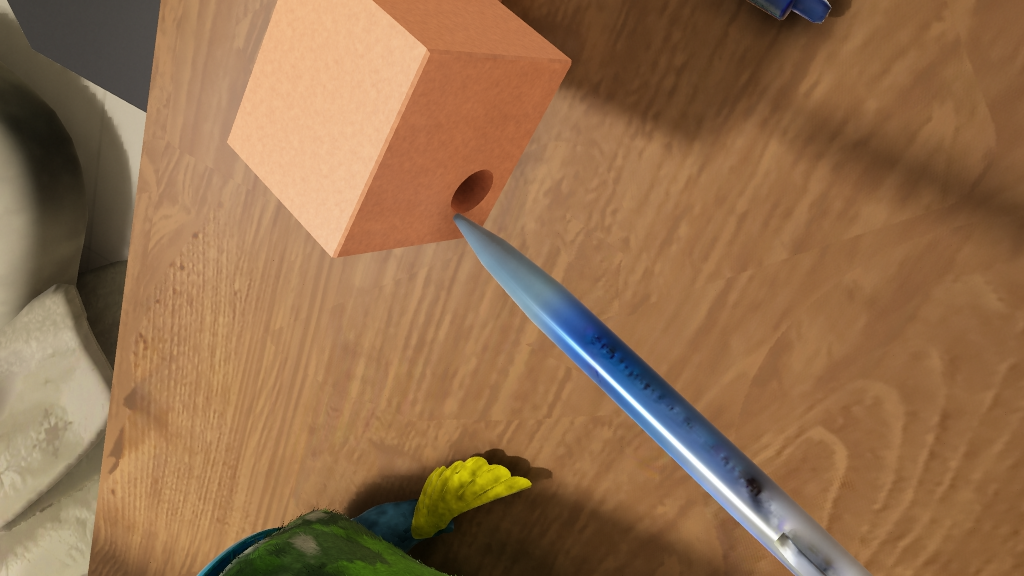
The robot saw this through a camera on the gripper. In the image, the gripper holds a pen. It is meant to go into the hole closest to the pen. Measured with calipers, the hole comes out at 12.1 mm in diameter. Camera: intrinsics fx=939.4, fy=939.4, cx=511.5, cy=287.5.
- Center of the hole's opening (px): (472, 191)
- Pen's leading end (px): (456, 216)
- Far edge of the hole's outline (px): (481, 201)
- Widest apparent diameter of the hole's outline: 55 px
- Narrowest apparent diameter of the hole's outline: 27 px
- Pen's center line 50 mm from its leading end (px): (616, 369)
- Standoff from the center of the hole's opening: 2.4 mm
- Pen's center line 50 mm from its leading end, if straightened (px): (615, 372)
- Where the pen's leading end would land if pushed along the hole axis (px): (449, 209)

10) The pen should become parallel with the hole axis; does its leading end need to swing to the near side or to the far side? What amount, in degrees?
Near side, 1 degree

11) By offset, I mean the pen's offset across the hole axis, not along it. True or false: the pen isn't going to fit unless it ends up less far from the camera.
False

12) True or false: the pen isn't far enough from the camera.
True
